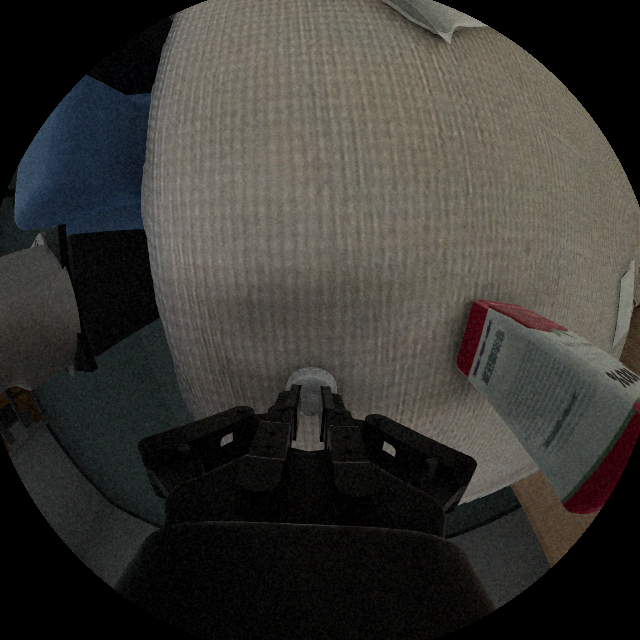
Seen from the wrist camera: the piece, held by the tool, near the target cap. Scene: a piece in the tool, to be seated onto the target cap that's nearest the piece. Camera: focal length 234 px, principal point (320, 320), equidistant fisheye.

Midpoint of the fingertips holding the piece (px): (310, 402)
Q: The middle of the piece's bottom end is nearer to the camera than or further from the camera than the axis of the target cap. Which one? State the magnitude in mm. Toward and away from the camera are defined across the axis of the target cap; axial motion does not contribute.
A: 0 mm
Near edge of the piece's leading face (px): (311, 393)
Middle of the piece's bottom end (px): (310, 401)
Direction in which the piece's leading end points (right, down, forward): [0.00, -0.19, 0.98]
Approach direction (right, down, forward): [0.02, -0.33, 0.94]
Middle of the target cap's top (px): (310, 397)
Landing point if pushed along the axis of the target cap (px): (310, 397)
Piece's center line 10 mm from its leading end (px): (309, 409)
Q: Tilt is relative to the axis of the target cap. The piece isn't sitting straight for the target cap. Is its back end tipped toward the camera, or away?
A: Toward
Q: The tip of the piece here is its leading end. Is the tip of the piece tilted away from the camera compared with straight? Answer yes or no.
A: yes
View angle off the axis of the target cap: 39°
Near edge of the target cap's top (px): (312, 376)
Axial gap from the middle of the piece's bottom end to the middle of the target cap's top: 4 mm
